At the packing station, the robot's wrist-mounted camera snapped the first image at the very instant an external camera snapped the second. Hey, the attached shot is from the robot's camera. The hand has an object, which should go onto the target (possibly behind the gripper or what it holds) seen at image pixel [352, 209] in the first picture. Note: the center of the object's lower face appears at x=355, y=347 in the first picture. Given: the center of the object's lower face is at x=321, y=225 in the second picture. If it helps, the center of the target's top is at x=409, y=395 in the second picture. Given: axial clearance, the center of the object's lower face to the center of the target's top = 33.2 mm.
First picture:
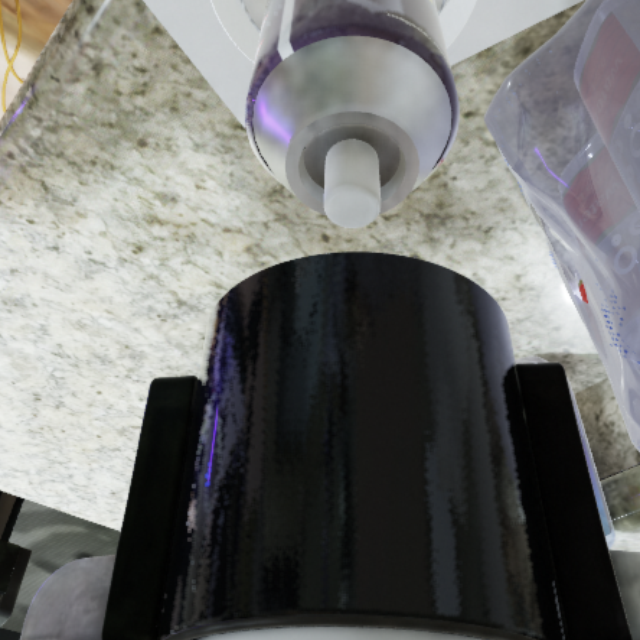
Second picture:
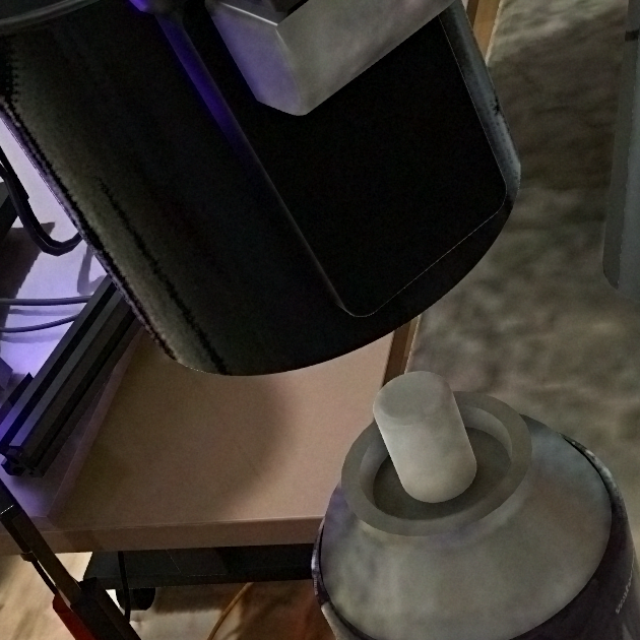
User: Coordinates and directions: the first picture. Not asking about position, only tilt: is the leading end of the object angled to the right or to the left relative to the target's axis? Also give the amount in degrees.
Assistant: Right, 0.3°
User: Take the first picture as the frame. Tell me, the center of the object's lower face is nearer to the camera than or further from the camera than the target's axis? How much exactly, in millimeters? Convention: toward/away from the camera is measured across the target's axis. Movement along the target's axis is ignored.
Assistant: Further, 3 mm
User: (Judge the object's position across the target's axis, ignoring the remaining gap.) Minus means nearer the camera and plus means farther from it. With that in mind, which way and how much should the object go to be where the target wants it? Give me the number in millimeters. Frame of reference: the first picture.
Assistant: -3 mm
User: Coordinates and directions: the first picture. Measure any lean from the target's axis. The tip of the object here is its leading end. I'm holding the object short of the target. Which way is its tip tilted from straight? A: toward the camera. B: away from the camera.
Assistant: A
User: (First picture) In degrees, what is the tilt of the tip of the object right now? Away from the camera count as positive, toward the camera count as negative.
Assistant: -5.5°
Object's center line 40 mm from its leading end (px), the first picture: x=358, y=605
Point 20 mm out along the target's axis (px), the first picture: x=353, y=280
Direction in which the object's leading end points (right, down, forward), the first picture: [0.04, -0.74, 0.67]
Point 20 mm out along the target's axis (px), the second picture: x=370, y=290
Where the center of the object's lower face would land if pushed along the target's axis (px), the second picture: x=392, y=407
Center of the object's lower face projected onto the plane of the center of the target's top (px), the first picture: x=353, y=221
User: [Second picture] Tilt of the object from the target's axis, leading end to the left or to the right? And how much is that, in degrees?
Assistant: Right, 5.3°
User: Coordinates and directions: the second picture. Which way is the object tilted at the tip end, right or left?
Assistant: Right
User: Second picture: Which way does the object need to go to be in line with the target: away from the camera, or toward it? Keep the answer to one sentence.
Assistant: It needs to go away from the camera.
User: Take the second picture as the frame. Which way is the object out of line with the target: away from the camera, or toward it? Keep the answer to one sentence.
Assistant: It is out of line toward the camera.
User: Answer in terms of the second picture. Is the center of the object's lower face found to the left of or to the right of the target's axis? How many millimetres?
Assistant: Left, 3 mm
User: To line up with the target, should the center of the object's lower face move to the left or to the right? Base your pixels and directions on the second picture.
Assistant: Right
